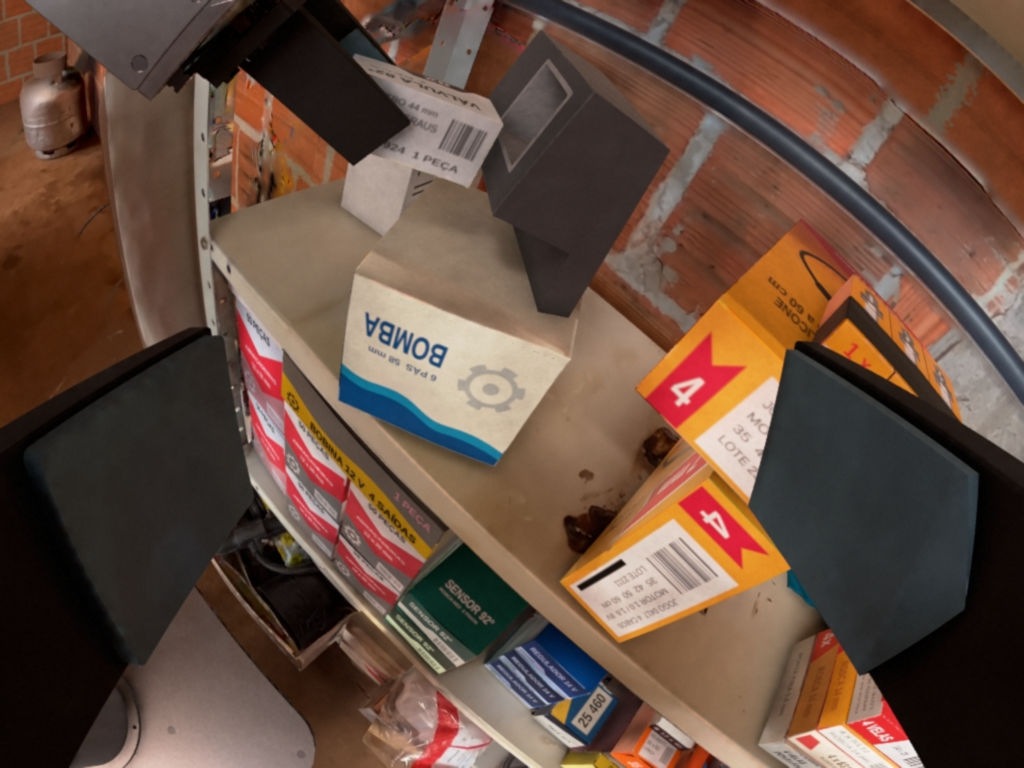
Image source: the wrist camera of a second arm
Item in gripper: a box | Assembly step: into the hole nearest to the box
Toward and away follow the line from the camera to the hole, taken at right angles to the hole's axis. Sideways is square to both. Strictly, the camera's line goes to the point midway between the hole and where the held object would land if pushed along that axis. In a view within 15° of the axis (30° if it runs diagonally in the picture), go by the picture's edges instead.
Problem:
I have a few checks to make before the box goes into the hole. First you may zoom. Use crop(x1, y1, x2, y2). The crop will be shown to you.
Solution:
crop(340, 20, 590, 270)
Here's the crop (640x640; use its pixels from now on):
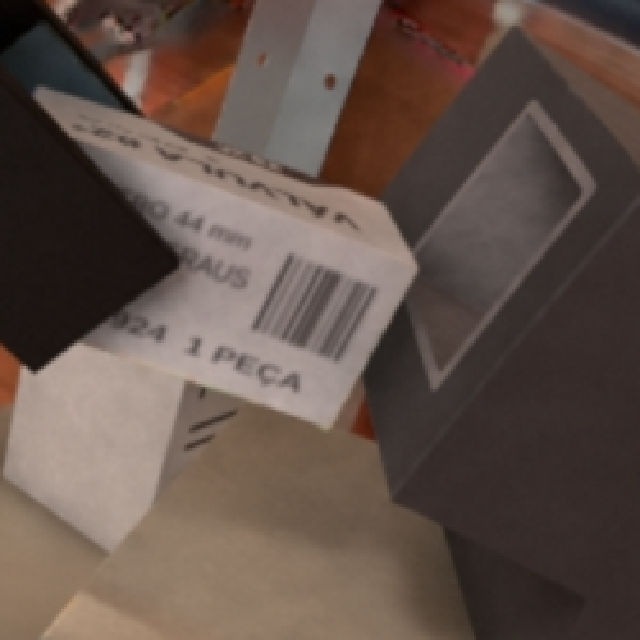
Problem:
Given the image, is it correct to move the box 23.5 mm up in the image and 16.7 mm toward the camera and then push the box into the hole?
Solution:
Not yet. Swing the box's rear end 5.3° up in the image, pivoting on its leading end. Twist it 4.9° clockwise, as seen from its rear end. Then make that move, and guide it straight in.
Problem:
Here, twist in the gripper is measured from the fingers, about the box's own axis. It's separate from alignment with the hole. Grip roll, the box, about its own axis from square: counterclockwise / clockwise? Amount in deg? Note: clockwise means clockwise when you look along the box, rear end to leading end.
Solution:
Counterclockwise, 5.4°
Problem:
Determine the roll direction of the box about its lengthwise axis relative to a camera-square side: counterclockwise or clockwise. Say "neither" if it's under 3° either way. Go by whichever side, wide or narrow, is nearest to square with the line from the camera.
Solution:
Clockwise
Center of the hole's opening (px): [486, 234]
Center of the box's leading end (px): [358, 313]
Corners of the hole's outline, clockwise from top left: [528, 112], [587, 194], [439, 373], [403, 269]
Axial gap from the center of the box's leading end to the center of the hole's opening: 6.5 mm
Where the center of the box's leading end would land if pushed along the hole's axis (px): [387, 328]
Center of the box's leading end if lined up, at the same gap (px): [455, 216]
